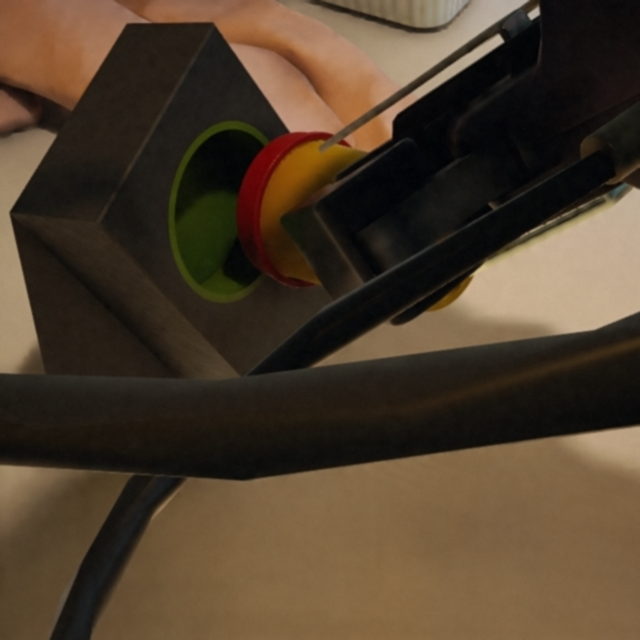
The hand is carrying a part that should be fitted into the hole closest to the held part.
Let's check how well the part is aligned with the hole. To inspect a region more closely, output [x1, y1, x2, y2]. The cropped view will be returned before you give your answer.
[120, 80, 420, 380]
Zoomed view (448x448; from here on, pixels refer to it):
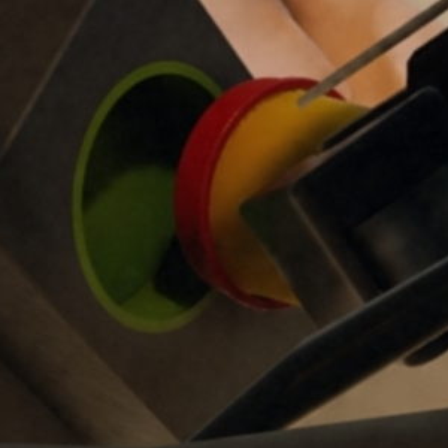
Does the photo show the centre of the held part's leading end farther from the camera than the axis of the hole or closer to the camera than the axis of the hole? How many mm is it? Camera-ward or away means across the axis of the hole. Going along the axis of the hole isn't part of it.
20 mm farther
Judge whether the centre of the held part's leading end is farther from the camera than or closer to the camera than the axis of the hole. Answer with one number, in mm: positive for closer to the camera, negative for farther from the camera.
-20
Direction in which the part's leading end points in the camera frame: [-0.69, -0.23, 0.68]
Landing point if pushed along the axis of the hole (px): (234, 185)
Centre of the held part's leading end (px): (255, 186)
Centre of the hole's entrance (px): (165, 198)
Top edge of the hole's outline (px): (177, 74)
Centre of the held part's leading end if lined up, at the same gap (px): (186, 200)
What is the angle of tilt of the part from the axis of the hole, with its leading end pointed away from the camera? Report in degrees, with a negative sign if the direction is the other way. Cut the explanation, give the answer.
8.4
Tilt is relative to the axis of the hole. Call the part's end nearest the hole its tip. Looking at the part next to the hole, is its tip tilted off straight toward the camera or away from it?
Its tip is tilted off away from the camera.
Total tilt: 10.5°
